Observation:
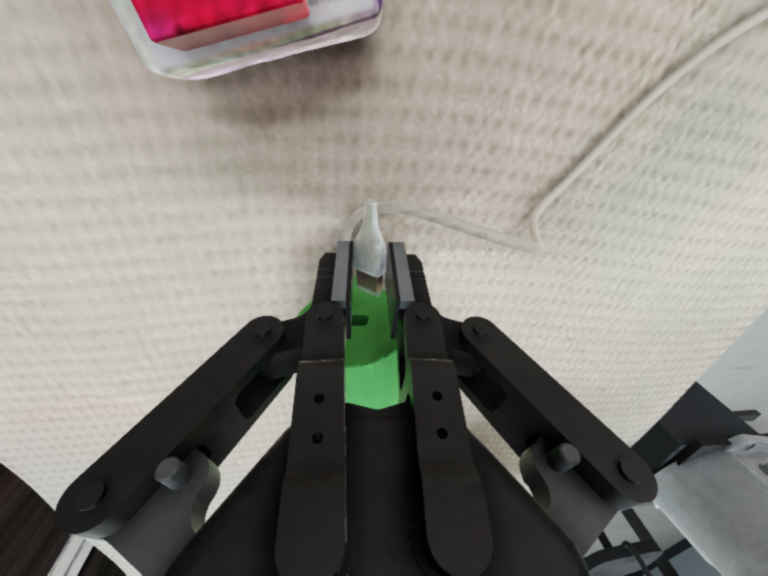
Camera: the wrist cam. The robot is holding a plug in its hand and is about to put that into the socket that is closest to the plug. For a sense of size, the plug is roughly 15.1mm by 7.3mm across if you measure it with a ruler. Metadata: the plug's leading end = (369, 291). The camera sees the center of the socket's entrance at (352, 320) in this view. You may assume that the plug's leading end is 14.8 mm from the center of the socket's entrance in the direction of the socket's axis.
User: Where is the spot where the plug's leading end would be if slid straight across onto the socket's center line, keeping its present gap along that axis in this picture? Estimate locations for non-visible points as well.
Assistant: (348, 295)

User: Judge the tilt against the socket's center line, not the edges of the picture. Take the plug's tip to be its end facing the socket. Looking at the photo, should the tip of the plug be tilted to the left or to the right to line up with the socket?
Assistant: To the right.

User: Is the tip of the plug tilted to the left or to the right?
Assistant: The tip is tilted to the left.

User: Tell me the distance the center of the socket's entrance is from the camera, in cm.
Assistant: 15.4 cm

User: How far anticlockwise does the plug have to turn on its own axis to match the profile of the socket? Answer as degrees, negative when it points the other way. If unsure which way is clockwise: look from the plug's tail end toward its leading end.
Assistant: 29

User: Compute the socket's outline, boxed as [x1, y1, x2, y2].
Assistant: [336, 314, 368, 325]

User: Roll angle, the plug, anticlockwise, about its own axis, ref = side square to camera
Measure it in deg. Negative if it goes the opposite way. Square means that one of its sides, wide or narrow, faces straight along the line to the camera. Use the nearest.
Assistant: -36

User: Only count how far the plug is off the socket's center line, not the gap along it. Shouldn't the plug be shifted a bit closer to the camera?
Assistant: Yes

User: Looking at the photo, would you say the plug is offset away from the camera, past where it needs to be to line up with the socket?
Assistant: Yes

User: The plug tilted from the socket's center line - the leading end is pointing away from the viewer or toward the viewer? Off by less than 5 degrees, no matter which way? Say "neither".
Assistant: neither
